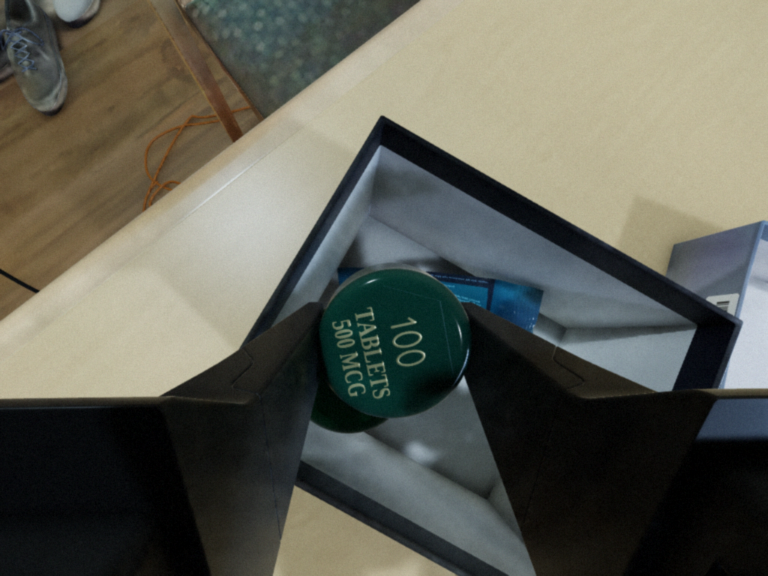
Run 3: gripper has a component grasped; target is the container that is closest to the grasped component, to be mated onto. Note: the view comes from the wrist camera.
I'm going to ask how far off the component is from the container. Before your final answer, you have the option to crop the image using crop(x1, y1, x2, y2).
crop(240, 200, 510, 470)
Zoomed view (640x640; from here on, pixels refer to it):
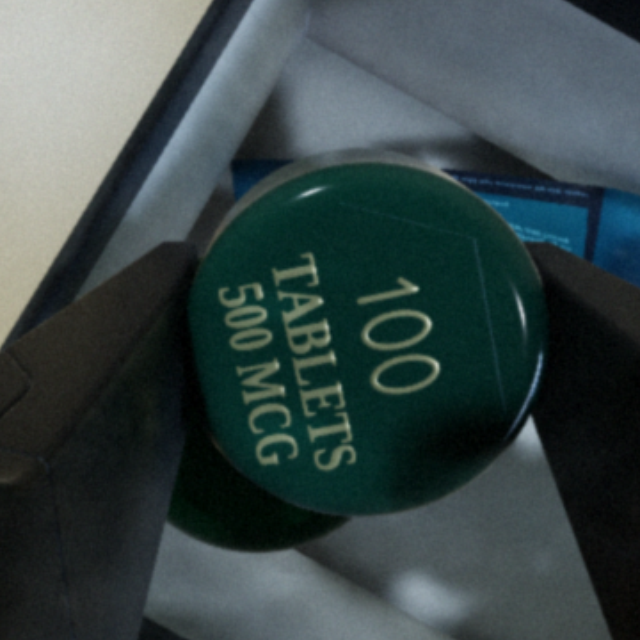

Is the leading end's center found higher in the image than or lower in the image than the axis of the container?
higher

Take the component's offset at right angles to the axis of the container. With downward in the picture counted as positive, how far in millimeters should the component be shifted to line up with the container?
+15 mm

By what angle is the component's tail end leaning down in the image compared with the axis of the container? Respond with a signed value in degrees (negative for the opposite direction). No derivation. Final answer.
17.2

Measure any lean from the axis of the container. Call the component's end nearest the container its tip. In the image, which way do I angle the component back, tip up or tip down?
Tip down

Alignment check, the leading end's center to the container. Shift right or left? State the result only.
left

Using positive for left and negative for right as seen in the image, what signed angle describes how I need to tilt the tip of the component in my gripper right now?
2.1°

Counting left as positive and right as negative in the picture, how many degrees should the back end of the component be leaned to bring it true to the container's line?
-2.1°

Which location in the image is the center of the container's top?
x=263, y=413

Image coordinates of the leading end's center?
x=356, y=303

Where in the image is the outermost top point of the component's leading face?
x=360, y=146

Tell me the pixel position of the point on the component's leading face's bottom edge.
x=353, y=450

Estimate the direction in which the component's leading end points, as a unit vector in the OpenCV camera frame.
[-0.06, -0.18, 0.98]

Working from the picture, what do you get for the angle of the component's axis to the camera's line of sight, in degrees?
17.2°

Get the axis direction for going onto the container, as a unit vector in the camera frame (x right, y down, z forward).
[-0.10, 0.12, 0.99]

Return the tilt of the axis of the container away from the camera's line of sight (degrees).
6.4°

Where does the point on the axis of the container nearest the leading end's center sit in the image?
x=265, y=425

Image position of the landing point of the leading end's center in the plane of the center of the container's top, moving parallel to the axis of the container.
x=345, y=304
